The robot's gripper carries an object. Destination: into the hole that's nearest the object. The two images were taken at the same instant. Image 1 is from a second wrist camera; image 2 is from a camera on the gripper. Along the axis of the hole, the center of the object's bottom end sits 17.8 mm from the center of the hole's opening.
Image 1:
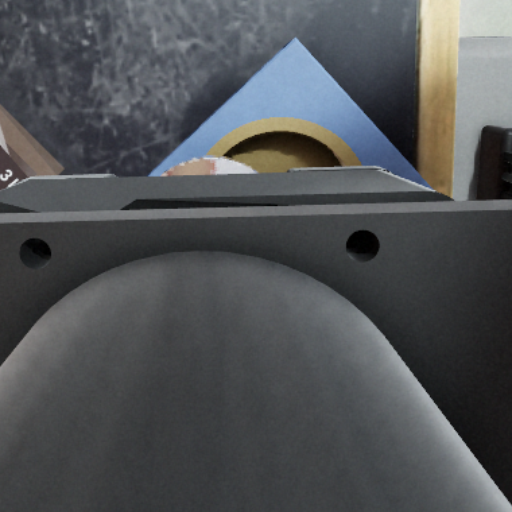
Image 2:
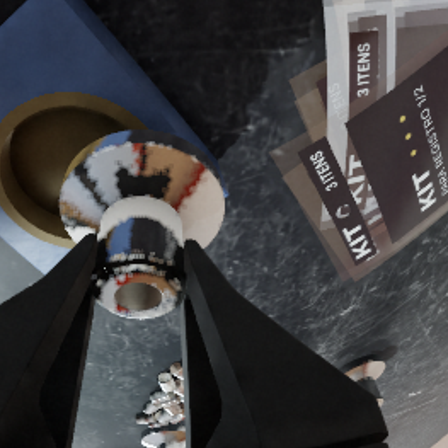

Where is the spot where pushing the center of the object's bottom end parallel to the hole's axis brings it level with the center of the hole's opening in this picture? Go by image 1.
(212, 218)
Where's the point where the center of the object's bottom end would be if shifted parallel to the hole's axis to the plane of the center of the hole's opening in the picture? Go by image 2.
(142, 174)
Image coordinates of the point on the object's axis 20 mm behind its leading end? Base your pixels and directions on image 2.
(140, 239)
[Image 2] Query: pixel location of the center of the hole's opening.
(73, 179)
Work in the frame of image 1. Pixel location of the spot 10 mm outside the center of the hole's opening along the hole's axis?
(281, 213)
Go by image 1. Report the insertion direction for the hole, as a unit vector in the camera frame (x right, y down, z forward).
[0.08, -0.17, 0.98]
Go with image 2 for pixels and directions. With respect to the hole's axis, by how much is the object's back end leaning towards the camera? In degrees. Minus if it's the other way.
-5
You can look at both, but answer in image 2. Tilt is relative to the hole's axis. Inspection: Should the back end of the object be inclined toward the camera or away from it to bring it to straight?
The back end should be inclined 5° toward the camera.
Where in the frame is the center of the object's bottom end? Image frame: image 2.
(142, 199)
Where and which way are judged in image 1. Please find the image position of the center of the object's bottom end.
(211, 230)
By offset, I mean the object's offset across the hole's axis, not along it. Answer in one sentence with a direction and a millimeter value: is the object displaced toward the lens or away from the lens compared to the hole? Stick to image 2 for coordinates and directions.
It is displaced 7.2 mm toward the lens.
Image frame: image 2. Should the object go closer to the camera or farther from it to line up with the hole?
Farther
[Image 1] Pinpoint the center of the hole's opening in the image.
(278, 207)
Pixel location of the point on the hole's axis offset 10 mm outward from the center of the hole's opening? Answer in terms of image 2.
(69, 193)
